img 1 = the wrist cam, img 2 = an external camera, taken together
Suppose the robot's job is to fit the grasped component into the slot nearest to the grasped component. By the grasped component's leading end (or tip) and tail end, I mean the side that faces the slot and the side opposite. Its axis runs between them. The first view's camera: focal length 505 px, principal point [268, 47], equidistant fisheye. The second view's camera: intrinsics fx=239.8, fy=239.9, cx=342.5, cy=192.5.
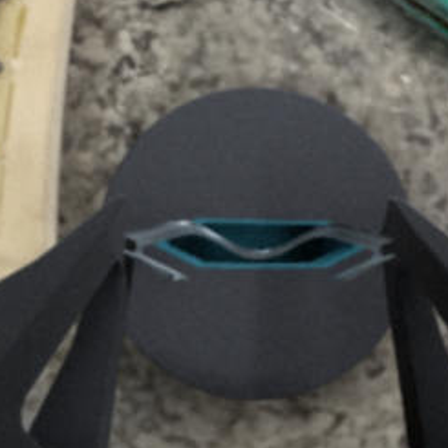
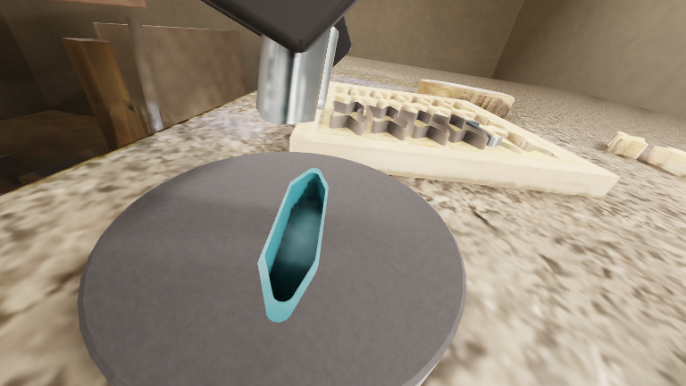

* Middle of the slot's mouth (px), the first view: [264, 244]
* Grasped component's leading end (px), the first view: [257, 258]
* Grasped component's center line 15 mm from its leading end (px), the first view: [258, 254]
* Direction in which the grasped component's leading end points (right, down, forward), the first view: [-0.03, 0.45, 0.89]
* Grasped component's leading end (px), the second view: [298, 108]
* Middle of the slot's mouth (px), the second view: [301, 216]
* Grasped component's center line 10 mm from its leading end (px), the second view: [304, 70]
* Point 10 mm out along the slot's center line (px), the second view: [302, 191]
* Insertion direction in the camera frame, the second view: [-0.13, 0.83, 0.54]
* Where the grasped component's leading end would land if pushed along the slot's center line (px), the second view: [296, 201]
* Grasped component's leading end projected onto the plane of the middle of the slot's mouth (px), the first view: [240, 253]
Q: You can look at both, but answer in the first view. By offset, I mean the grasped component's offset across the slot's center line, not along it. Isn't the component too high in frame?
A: No
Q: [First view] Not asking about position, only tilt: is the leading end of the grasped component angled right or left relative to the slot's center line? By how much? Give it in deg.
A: 9 degrees right
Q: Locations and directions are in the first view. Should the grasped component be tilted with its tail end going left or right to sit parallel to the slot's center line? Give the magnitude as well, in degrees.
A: 9 degrees right
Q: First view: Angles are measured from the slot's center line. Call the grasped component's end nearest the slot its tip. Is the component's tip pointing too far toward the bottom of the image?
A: Yes
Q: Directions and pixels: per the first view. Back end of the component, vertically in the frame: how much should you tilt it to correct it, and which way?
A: 5°, down
